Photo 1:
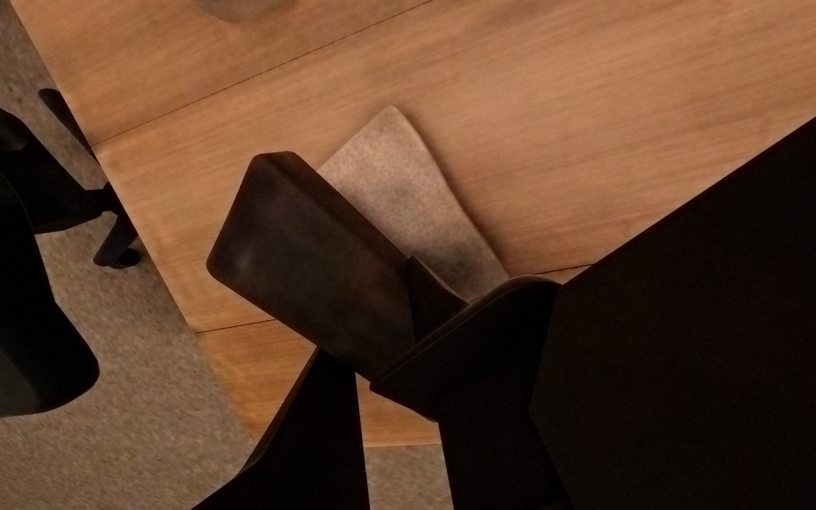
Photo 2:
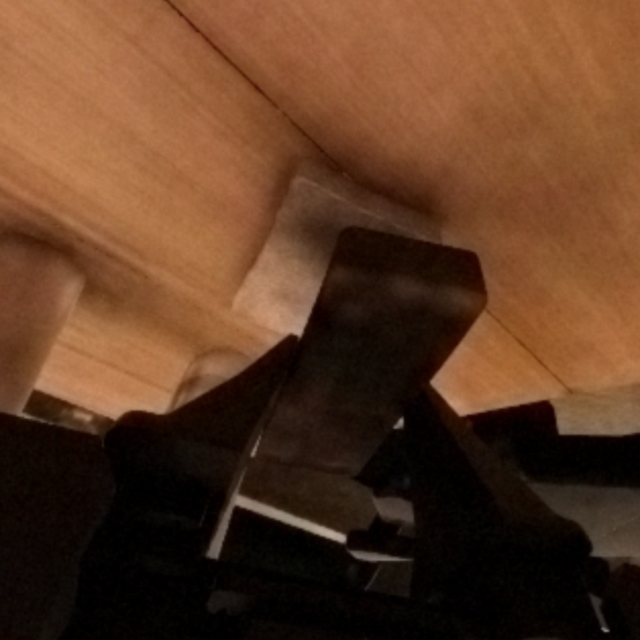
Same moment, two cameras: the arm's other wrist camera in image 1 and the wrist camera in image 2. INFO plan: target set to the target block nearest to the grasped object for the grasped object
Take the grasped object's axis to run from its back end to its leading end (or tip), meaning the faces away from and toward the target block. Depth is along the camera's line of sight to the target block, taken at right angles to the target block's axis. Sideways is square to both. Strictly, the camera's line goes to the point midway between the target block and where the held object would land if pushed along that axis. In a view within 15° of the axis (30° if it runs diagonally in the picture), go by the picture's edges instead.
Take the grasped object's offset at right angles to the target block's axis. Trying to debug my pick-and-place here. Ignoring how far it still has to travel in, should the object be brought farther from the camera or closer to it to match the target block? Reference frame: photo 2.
Farther
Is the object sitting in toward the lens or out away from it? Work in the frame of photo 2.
in
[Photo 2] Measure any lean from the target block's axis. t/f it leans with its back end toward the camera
true
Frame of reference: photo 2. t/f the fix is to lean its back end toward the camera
false
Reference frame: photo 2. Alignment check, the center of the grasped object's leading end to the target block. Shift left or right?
left
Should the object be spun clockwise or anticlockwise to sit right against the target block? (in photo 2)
clockwise
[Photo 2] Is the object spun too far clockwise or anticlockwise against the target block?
anticlockwise
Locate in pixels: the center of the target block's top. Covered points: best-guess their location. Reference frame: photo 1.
[404, 233]
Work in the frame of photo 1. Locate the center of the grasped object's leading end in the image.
[376, 291]
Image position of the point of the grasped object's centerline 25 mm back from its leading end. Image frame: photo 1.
[370, 326]
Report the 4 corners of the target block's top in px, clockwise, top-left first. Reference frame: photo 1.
[296, 185], [394, 99], [512, 281], [411, 334]
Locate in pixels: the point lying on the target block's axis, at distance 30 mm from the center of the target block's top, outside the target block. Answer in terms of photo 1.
[394, 248]
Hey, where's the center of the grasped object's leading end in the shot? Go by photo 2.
[356, 345]
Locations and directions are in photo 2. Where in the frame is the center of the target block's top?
[319, 287]
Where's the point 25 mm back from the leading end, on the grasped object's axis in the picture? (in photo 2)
[349, 396]
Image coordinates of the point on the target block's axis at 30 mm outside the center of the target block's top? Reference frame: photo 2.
[305, 339]
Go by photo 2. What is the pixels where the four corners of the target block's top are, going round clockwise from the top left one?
[292, 177], [444, 250], [336, 355], [226, 314]
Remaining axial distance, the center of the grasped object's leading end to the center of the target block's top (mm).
31.7 mm
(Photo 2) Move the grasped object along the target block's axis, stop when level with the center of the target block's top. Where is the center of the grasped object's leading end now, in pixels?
[365, 289]
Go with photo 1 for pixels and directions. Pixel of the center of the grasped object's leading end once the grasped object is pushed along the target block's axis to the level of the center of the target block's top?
[390, 268]
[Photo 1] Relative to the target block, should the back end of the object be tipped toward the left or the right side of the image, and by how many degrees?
Toward the left side, 11 degrees
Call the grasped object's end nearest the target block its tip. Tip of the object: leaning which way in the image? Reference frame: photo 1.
Left
